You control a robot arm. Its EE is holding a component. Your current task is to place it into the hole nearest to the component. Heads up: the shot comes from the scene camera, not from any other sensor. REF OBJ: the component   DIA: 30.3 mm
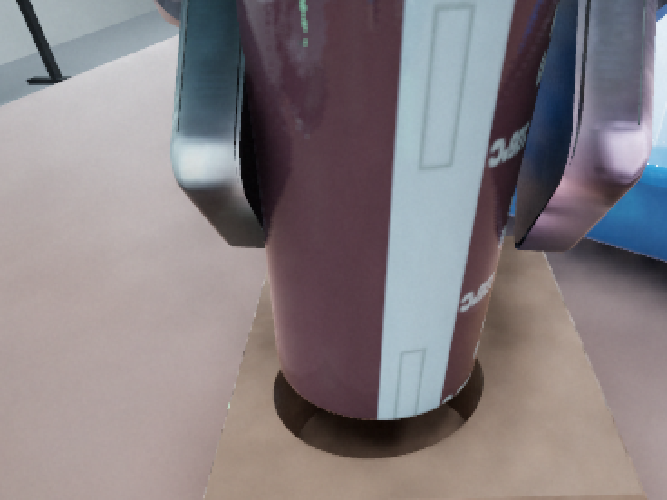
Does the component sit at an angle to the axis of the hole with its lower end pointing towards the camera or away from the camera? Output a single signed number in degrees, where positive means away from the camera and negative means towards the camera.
1
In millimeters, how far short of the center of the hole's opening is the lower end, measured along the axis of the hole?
3.6 mm
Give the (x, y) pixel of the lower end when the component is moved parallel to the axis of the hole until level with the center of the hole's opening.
[376, 371]
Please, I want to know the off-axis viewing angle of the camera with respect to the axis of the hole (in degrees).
49 degrees
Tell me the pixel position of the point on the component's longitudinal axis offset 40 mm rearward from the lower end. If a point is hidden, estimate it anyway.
[391, 47]
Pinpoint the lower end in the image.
[374, 354]
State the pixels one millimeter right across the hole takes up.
6.3
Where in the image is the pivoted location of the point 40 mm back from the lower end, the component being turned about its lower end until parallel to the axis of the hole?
[347, 50]
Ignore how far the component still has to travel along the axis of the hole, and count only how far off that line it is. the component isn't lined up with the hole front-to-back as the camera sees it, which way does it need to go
forward, toward the camera
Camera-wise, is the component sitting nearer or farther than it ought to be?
farther
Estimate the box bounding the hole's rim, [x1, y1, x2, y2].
[273, 317, 483, 458]
